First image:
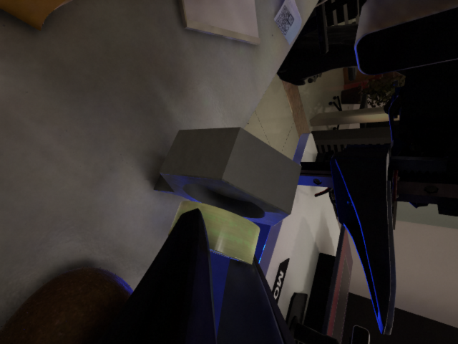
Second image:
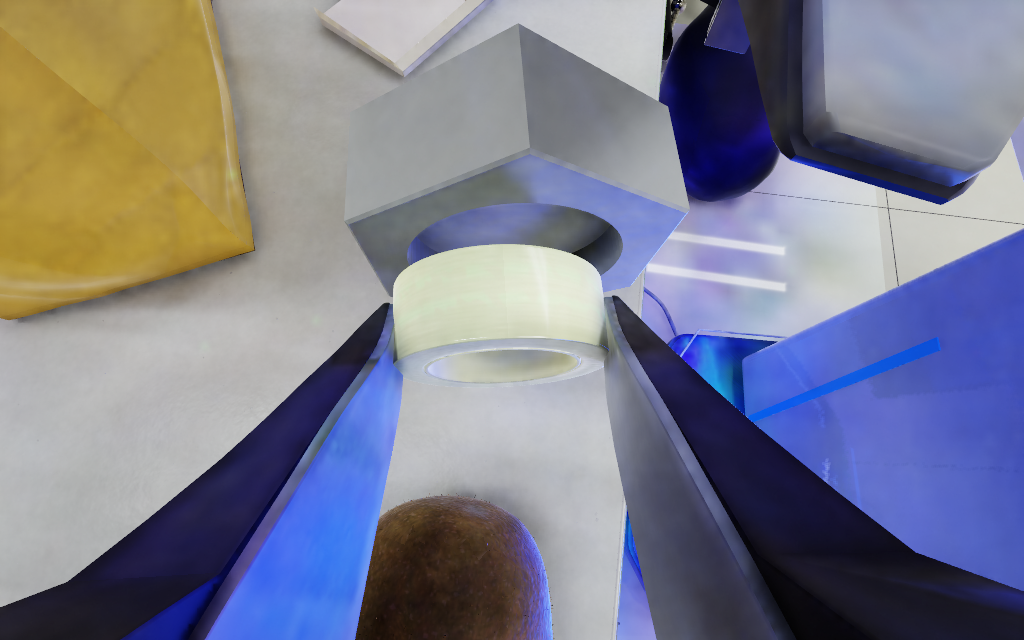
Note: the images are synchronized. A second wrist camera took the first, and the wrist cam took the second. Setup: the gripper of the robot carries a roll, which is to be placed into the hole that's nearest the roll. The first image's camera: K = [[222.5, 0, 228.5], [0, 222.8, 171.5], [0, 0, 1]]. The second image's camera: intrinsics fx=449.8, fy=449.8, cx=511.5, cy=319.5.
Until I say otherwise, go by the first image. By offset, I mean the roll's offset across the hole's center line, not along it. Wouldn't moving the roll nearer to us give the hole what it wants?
No
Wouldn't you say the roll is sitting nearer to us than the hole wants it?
Yes
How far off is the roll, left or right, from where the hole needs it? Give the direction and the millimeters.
1 mm right
